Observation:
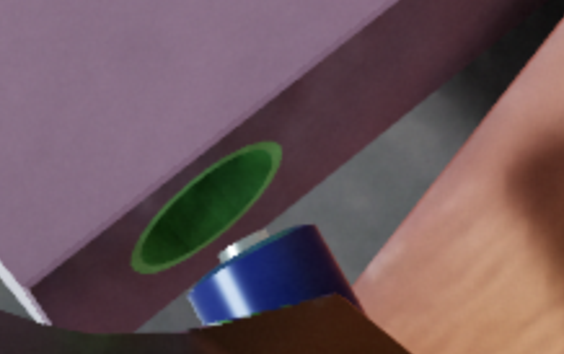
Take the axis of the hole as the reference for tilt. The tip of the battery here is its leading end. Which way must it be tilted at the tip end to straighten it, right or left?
left

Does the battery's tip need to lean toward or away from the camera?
It needs to lean away from the camera.

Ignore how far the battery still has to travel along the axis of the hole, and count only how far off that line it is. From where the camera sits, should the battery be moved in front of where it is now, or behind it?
behind

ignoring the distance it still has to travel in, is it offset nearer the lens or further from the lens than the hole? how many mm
nearer the lens, 8.8 mm
